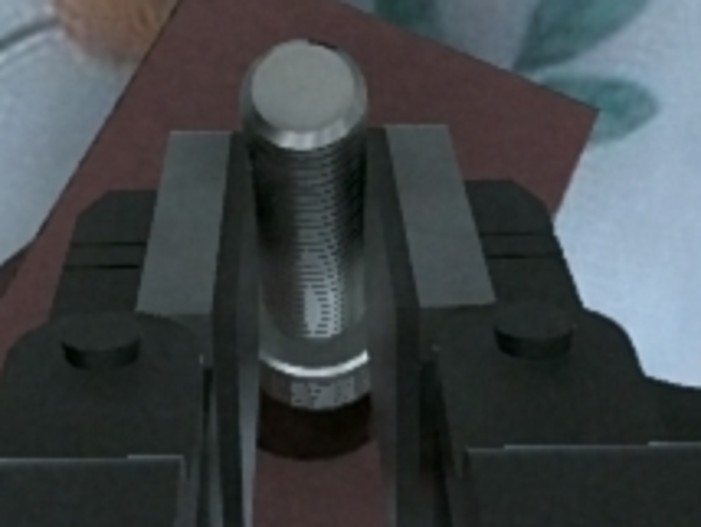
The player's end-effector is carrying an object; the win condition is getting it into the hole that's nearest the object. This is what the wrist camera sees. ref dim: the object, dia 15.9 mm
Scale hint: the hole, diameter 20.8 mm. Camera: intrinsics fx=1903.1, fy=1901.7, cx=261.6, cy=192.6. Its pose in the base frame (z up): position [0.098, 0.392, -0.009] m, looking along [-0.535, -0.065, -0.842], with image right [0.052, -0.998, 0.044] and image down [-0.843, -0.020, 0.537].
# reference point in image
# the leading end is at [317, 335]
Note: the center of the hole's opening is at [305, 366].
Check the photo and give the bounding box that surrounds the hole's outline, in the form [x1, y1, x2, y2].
[203, 275, 407, 461]

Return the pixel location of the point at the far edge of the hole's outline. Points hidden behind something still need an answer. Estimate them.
[323, 277]

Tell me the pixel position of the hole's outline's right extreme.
[405, 387]

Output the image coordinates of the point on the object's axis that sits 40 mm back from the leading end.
[306, 146]

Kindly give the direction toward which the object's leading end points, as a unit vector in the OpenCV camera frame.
[0.05, 0.44, 0.89]

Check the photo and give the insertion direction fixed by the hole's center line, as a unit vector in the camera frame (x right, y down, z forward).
[-0.07, 0.50, 0.86]

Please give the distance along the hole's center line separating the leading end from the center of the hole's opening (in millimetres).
7.8 mm

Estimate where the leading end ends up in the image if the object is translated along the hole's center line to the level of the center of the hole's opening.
[310, 368]

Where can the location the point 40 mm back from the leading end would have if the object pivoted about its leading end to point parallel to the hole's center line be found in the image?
[362, 121]

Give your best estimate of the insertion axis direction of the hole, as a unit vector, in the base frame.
[-0.89, 0.00, -0.46]

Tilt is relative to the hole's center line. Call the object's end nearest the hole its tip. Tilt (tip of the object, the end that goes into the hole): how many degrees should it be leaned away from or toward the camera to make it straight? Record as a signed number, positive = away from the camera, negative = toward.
-5°

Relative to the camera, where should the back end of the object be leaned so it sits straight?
Away from the camera

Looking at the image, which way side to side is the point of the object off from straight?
Right

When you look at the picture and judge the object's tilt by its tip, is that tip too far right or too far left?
The tip is too far right.

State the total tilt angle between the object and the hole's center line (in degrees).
7°
